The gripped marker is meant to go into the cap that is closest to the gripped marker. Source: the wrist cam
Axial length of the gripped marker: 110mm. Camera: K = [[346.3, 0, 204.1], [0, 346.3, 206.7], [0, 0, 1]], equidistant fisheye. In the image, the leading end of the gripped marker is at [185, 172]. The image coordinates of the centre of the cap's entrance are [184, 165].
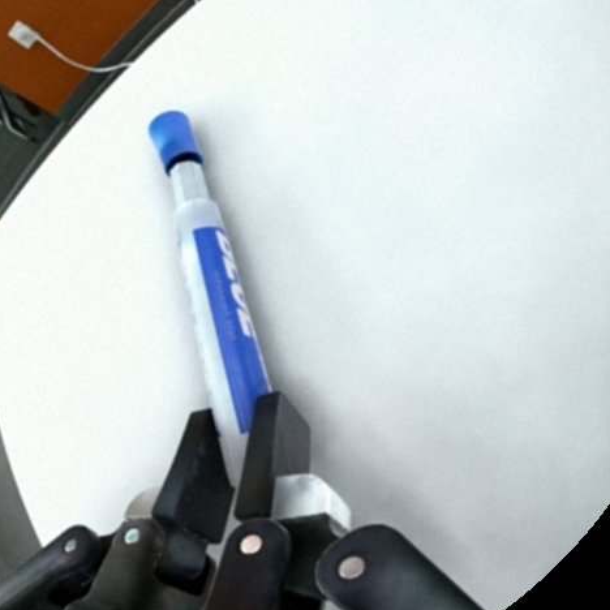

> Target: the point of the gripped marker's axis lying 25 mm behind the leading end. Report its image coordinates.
[198, 225]
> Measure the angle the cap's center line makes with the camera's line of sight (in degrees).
50.1 deg
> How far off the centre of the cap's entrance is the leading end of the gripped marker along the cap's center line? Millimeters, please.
2 mm
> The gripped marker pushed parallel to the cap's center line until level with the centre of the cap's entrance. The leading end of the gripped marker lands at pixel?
[184, 168]
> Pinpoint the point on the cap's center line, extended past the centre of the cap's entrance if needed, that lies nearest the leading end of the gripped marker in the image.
[185, 169]
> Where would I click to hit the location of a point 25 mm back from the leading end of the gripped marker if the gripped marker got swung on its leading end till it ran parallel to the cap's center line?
[206, 223]
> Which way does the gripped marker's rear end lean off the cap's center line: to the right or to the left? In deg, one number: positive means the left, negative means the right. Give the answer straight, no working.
6.1
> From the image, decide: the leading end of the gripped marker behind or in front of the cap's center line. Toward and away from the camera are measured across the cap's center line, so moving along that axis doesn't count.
behind
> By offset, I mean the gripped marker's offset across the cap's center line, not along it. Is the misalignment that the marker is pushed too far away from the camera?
Yes
